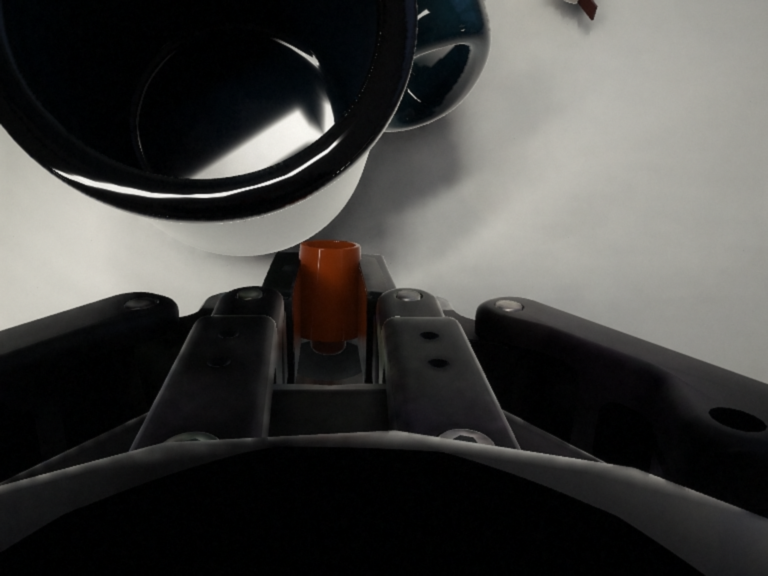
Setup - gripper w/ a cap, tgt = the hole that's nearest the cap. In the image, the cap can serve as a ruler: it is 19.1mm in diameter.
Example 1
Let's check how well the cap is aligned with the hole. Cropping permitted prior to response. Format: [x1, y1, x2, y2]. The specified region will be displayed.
[200, 190, 450, 440]
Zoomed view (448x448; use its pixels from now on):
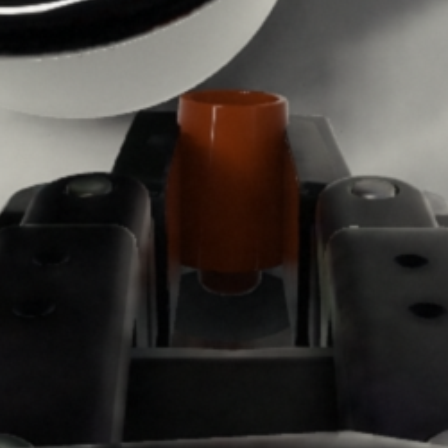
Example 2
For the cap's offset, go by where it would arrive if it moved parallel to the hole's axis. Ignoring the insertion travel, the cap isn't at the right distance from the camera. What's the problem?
It's too far from the camera.
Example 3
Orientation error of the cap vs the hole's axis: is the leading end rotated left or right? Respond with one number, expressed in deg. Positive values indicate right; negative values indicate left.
1
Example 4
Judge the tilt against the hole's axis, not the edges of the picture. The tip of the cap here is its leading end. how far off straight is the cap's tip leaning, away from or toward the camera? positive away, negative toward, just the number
-10°
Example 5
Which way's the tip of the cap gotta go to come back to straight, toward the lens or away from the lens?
Away
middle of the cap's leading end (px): (229, 287)
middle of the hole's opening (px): (229, 301)
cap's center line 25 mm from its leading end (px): (233, 121)
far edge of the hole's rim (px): (230, 267)
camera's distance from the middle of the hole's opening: 15.0 cm
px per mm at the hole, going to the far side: 3.4
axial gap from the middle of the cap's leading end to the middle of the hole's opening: 1.6 mm
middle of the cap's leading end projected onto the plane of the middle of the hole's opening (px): (229, 296)
